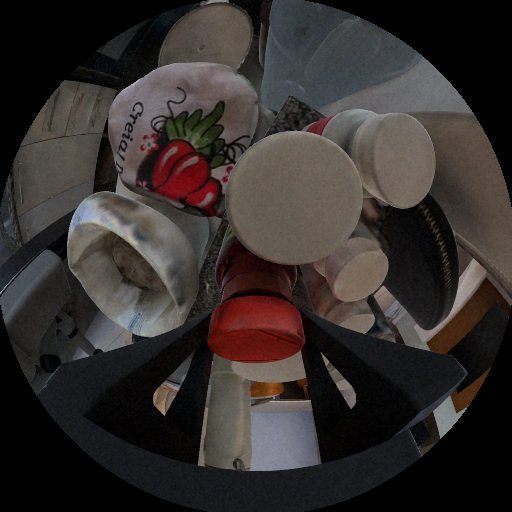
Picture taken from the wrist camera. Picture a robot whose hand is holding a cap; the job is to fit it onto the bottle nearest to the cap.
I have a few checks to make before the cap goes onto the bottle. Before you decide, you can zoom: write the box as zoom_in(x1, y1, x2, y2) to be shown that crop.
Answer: zoom_in(180, 240, 330, 390)
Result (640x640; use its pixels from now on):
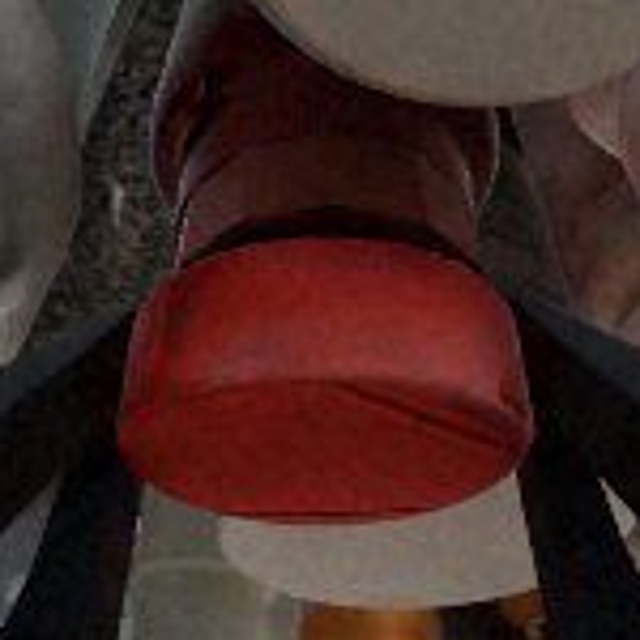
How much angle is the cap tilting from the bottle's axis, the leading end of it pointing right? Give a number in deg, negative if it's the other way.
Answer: 0
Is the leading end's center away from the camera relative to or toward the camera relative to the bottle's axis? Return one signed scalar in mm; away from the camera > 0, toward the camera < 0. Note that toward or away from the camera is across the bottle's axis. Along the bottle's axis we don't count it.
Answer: 0.0
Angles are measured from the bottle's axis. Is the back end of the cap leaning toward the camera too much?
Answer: No
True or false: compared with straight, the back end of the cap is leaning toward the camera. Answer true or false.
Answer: false
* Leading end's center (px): [324, 350]
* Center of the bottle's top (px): [328, 321]
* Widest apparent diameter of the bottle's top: 320 px
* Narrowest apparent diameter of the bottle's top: 196 px
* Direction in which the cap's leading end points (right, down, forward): [-0.01, -0.63, 0.78]
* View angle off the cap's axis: 60 deg
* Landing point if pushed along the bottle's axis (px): [324, 321]
